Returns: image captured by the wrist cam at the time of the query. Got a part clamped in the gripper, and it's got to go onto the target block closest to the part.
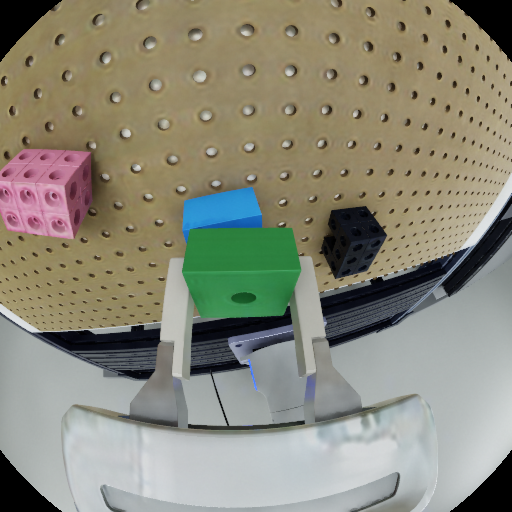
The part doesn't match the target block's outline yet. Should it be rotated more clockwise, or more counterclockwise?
It should be rotated more counterclockwise.

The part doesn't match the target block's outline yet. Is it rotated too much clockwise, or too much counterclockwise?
It's rotated too much clockwise.

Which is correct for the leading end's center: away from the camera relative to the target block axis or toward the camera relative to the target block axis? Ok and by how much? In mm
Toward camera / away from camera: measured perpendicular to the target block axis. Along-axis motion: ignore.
Toward, 3 mm

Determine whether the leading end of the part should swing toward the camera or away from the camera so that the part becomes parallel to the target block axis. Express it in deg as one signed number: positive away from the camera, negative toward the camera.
0

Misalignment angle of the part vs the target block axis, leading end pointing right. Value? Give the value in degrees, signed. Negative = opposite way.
8

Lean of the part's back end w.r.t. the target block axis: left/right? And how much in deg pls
Left, 8 degrees

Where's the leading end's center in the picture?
(241, 258)

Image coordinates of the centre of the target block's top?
(226, 254)

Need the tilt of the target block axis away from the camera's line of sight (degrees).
51 degrees

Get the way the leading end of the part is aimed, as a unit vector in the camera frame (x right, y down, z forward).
[-0.05, -0.79, 0.61]

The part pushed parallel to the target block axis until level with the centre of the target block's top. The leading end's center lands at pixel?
(239, 249)
